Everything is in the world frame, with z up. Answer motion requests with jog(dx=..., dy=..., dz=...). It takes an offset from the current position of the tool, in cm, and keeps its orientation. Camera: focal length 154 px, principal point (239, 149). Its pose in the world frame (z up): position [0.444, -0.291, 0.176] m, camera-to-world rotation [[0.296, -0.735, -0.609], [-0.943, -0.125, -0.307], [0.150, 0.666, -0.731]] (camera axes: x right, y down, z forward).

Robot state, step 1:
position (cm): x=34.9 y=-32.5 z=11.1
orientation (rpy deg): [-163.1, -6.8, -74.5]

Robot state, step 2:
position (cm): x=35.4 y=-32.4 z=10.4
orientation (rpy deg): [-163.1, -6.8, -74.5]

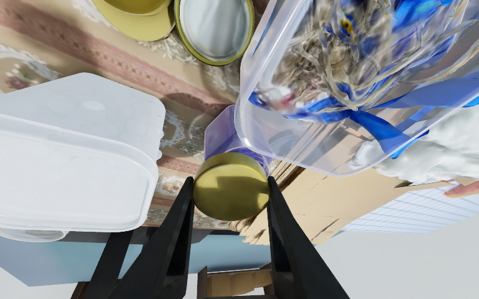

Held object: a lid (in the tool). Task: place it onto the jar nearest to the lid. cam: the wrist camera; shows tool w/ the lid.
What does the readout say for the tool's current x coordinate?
35.4 cm
